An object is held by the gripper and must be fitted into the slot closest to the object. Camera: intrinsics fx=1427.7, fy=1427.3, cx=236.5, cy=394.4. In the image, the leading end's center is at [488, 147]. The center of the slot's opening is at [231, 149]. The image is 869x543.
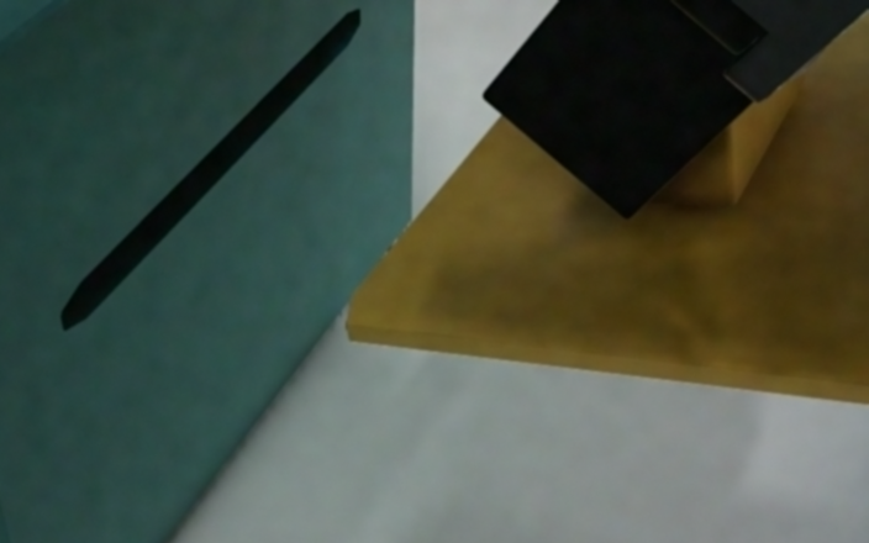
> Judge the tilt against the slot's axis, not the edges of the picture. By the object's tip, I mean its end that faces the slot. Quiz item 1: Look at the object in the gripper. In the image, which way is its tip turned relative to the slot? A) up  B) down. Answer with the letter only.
B
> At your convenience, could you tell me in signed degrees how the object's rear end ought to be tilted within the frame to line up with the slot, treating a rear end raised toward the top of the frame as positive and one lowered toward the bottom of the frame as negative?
-9°
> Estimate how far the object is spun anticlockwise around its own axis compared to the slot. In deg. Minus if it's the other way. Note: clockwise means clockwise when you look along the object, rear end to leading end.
-1
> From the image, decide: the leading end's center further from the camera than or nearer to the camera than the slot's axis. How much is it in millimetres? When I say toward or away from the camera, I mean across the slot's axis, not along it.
2.7 mm nearer
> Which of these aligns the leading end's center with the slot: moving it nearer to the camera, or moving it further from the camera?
further
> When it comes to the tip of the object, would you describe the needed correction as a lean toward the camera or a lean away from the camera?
Toward
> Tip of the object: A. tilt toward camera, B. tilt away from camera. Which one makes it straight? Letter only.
A
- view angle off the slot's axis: 64 deg
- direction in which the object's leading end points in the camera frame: [-0.83, -0.13, 0.54]
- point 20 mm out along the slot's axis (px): [385, 185]
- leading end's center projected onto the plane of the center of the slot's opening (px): [232, 92]
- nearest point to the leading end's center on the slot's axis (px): [480, 207]
